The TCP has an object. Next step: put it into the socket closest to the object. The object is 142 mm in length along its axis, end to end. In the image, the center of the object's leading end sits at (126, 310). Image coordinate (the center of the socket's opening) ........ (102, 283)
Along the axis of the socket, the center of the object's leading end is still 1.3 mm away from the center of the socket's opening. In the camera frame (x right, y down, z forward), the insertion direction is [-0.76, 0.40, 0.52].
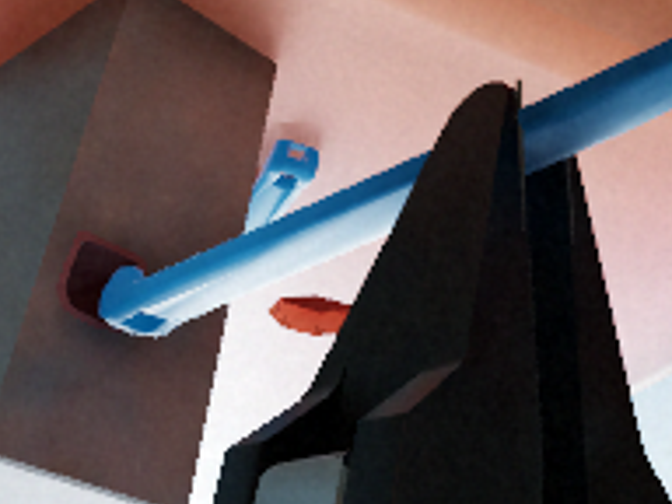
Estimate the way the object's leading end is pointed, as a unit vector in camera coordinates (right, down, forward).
[-0.72, 0.44, 0.54]
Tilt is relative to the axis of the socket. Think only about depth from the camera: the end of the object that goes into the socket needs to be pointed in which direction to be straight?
Toward the camera
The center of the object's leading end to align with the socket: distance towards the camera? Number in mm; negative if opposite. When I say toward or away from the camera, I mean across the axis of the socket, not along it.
1
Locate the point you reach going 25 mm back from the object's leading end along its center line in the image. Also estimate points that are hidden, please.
(245, 246)
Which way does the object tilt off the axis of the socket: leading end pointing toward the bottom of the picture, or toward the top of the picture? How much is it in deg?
Down, 2.8°
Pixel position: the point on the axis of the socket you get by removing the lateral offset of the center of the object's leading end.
(108, 280)
